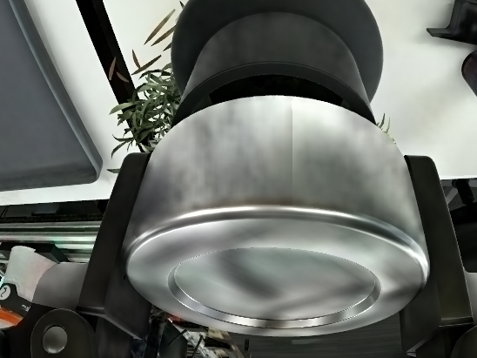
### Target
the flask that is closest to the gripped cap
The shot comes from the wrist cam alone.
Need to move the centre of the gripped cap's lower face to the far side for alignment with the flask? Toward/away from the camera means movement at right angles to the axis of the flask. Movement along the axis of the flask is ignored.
No

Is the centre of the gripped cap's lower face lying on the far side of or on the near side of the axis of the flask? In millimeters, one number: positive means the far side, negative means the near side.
3.1

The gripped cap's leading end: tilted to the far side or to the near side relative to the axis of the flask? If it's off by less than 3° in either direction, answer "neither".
Near side

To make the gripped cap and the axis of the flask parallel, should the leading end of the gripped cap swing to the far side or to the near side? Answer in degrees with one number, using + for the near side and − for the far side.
-4

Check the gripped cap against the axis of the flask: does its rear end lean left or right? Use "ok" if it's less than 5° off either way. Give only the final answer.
ok

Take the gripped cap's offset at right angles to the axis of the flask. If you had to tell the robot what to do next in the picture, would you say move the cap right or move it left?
I'd say move it left.

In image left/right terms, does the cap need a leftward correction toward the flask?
Yes
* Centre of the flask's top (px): [273, 157]
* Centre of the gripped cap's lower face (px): [277, 200]
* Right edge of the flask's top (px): [378, 162]
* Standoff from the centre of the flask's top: 10.5 mm
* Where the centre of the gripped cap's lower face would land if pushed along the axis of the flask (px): [278, 167]
